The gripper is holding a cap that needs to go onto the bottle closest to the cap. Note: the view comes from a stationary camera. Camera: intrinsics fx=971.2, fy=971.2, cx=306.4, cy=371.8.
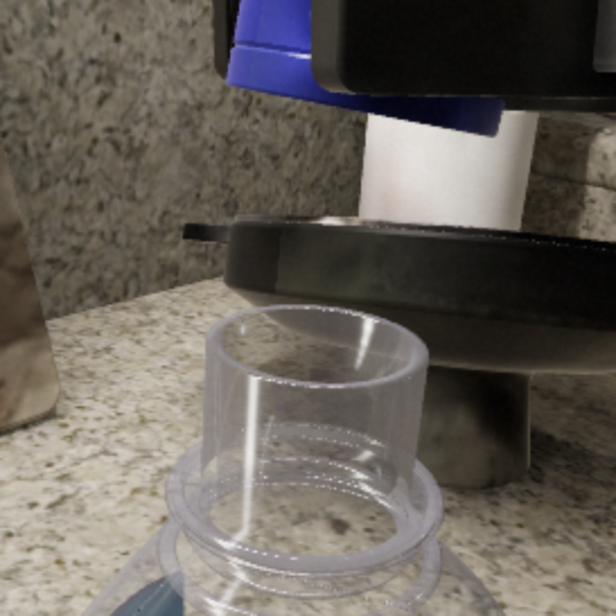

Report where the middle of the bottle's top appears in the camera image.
x=317, y=343

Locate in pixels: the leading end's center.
x=360, y=112

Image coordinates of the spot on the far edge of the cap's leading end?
x=357, y=111

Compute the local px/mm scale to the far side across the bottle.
3.3

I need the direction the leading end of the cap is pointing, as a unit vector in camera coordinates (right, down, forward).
[-0.18, 0.95, 0.26]

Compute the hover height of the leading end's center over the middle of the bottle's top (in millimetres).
24.3 mm

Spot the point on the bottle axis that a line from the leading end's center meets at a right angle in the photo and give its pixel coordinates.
x=335, y=125

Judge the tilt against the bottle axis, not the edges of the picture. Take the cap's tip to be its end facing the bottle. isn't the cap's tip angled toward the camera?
yes

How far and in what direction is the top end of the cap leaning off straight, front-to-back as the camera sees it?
8° away from the camera

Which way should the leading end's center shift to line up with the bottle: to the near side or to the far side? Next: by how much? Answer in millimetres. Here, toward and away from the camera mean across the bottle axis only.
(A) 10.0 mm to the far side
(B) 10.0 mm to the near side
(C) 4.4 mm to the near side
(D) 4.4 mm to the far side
B

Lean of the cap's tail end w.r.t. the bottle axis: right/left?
Right

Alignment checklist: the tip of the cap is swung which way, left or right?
left
